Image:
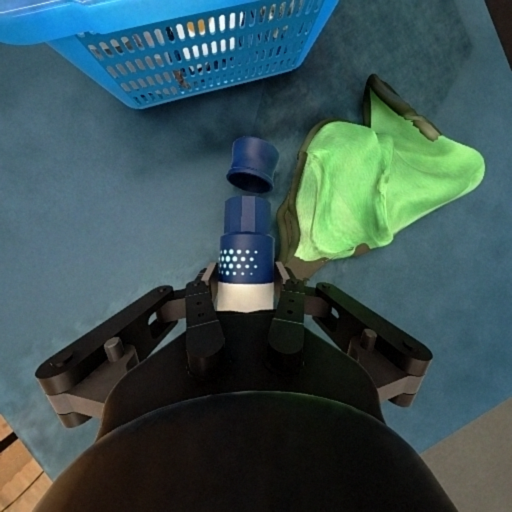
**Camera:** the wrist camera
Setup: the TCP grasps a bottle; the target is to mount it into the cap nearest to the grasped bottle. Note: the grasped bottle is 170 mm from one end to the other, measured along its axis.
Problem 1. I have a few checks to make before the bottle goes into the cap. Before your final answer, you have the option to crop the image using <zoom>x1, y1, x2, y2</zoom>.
<zoom>120, 110, 350, 340</zoom>
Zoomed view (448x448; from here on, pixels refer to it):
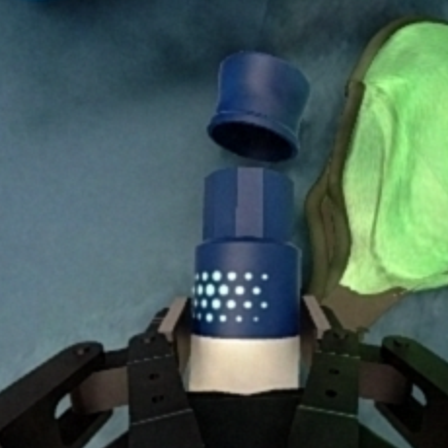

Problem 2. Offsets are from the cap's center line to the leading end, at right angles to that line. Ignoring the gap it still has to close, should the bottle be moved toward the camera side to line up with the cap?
No

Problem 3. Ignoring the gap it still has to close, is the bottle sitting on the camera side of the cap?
Yes

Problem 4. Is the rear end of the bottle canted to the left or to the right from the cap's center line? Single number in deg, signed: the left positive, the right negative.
-10.8

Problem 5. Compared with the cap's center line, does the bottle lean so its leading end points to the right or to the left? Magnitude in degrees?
10.8 degrees left

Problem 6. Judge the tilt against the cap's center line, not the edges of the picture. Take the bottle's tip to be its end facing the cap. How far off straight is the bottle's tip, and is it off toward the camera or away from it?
4.7°, away from the camera

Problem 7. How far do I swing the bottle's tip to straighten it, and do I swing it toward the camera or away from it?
4.7°, toward the camera
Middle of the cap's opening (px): [252, 144]
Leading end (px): [249, 183]
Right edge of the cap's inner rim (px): [293, 154]
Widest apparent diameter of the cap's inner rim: 85 px
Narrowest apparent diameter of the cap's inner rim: 31 px
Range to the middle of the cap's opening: 18.7 cm
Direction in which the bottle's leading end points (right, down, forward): [0.02, -1.00, 0.04]
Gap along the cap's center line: 0.0248 m
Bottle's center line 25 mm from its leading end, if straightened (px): [237, 236]
